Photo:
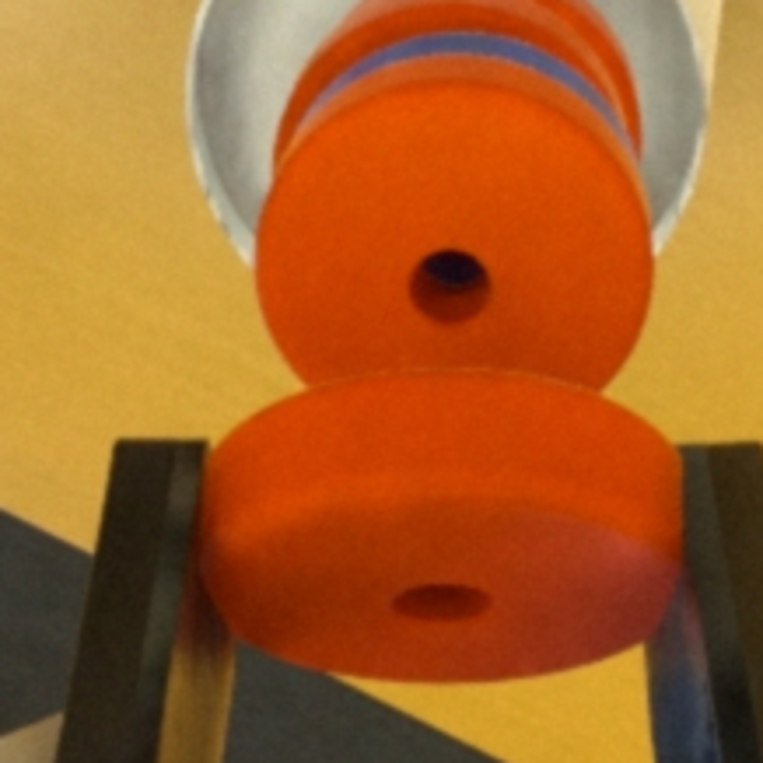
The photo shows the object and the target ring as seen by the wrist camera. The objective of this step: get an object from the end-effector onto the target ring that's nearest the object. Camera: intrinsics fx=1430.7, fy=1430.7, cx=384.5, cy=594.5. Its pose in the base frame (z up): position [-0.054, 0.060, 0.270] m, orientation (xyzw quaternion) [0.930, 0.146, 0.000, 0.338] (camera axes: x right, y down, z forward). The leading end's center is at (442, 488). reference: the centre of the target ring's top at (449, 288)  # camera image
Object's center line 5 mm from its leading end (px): (442, 547)
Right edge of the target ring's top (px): (649, 313)
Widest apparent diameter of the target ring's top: 399 px
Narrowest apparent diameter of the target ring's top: 361 px
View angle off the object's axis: 62.4 deg
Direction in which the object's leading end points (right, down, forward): [0.02, -0.92, 0.40]
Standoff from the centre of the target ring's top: 29.8 mm
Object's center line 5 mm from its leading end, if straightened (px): (438, 527)
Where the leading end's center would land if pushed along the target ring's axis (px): (464, 306)

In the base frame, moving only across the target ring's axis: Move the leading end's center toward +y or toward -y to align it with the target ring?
+y

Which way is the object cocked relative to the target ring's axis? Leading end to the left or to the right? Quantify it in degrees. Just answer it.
Left, 6.4 deg

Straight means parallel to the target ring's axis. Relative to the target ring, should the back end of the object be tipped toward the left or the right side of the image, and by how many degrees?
Toward the left side, 6.4 degrees

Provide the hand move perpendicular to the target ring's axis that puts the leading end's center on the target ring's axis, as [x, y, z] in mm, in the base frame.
[-1.8, 1.3, 0.0]

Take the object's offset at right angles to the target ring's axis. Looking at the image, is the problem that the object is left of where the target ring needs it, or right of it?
It's right of it.

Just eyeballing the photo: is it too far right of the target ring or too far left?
It's too far right.

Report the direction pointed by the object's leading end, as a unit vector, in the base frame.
[-0.20, 0.42, -0.88]

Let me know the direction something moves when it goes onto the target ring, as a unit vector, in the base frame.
[0.00, 0.00, -1.00]

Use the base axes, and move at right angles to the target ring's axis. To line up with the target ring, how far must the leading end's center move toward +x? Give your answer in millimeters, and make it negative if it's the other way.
-1.8

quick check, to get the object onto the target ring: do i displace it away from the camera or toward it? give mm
toward the camera, 1.7 mm

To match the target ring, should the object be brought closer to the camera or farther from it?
Closer

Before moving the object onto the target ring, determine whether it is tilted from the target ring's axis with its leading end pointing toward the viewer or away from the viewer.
Toward
